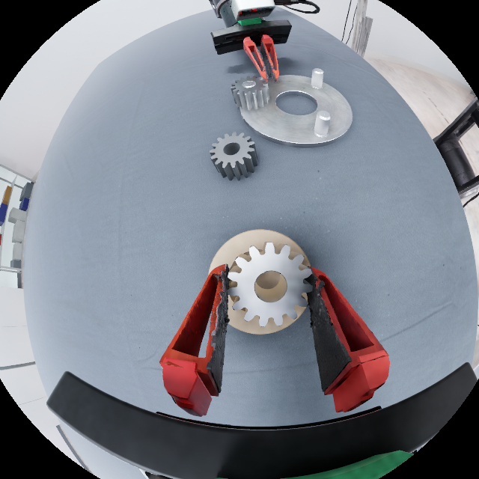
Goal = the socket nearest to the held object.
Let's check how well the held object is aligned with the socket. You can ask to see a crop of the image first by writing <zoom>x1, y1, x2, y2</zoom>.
<zoom>200, 210, 330, 340</zoom>
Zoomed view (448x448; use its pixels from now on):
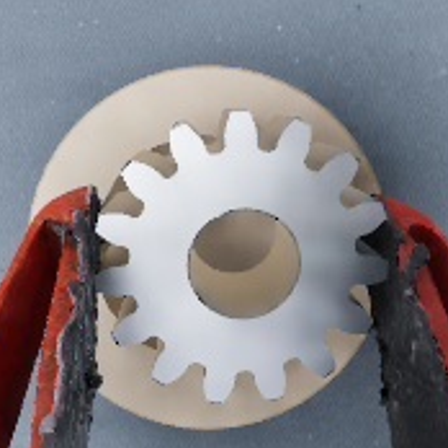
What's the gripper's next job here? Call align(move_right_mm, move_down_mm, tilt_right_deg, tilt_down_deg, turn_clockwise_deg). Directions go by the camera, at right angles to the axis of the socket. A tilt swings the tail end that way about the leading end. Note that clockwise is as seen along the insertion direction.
align(-6.0, 3.4, -6, -10, 0)
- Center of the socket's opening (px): (203, 249)
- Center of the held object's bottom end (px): (233, 230)
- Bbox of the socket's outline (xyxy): [93, 135, 318, 360]
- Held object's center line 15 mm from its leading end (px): (239, 248)
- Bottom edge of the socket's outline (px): (203, 362)
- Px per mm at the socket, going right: 5.3
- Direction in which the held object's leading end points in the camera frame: [0.09, 0.01, 1.00]
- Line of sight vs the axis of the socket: 5°
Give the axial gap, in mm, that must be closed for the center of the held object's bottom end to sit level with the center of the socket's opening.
Can't tell exactly when looking along the axis: about 6 to 20 mm. A side view would help.
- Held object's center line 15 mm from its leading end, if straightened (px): (229, 231)
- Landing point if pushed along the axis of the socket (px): (235, 230)
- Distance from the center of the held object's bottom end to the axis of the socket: 7 mm
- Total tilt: 12°
